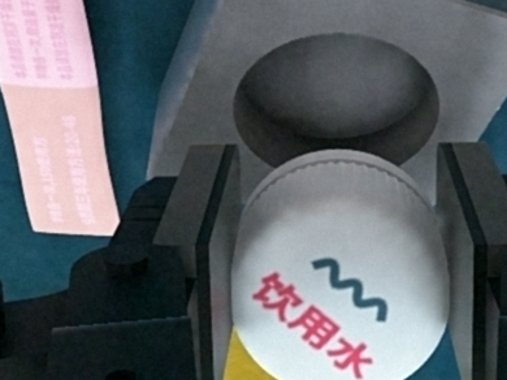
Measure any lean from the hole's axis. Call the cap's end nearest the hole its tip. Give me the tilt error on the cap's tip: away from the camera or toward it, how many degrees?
Away from the camera, 26°

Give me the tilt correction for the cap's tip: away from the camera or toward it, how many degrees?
Toward the camera, 26°

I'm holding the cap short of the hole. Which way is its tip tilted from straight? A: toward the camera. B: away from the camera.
B

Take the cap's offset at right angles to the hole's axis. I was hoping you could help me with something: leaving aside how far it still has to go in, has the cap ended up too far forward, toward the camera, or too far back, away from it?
back

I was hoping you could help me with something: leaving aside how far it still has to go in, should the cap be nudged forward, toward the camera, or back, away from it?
forward
